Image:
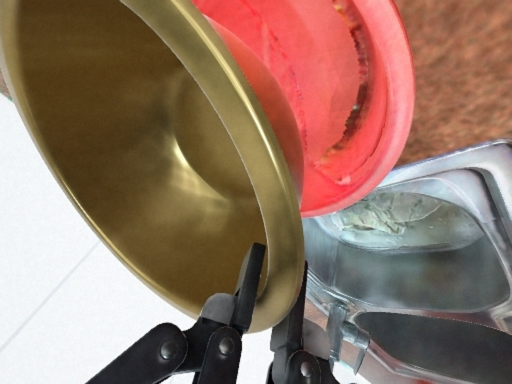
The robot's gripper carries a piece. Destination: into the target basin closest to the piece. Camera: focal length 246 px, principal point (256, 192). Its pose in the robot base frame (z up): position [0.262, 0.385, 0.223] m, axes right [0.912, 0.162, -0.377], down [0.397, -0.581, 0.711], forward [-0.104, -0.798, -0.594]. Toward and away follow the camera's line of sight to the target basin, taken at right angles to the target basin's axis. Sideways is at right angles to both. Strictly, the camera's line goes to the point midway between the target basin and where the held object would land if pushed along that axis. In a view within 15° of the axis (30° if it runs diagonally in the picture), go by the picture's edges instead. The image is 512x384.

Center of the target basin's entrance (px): (238, 125)
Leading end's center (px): (226, 137)
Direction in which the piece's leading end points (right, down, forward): [0.54, -0.49, 0.69]
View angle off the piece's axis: 45 degrees
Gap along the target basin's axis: 1.8 cm
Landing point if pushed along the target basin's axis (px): (237, 124)
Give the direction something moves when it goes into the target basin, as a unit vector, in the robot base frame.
[0.00, 0.00, -1.00]
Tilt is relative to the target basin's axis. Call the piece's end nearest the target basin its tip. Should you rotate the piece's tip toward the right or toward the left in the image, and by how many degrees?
Toward the left, 16°
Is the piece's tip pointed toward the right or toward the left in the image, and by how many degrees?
Toward the right, 16°
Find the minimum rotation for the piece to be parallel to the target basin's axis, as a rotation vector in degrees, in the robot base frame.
[11, 13, 0]
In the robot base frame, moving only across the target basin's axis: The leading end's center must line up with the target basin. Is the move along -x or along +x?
+x
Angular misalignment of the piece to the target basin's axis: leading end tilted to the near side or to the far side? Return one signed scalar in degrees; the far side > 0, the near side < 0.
5
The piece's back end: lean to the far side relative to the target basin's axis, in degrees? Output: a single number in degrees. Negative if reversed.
-5
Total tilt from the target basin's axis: 17 degrees
